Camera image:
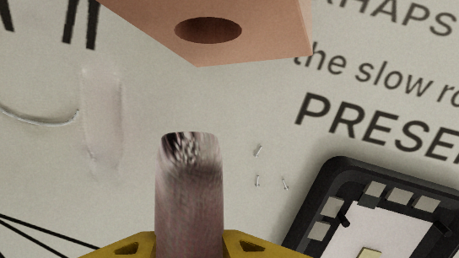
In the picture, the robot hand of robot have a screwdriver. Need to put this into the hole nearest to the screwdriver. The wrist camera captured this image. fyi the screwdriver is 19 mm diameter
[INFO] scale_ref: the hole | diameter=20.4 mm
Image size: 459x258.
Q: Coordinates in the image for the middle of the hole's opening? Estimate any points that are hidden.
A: (207, 31)

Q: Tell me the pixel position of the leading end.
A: (189, 131)

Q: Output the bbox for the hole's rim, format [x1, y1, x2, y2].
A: [174, 16, 241, 43]

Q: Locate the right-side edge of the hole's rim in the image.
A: (242, 32)

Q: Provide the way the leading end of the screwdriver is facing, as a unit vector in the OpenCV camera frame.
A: [0.00, -0.98, 0.17]

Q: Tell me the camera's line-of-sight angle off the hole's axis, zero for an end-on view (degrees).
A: 68

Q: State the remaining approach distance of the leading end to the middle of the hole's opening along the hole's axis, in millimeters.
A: 30 mm

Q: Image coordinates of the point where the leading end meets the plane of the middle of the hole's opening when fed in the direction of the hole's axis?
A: (192, 30)

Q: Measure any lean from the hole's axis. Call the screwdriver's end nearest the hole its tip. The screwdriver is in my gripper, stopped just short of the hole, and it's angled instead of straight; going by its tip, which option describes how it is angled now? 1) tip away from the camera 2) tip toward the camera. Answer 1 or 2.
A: 1

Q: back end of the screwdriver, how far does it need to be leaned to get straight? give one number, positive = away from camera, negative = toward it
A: +3°

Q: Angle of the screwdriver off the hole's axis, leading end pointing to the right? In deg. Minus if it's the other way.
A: -2

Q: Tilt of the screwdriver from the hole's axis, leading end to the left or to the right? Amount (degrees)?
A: 2 degrees left

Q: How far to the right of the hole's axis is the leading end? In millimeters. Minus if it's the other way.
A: -5

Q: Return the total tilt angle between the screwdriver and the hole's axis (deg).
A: 3
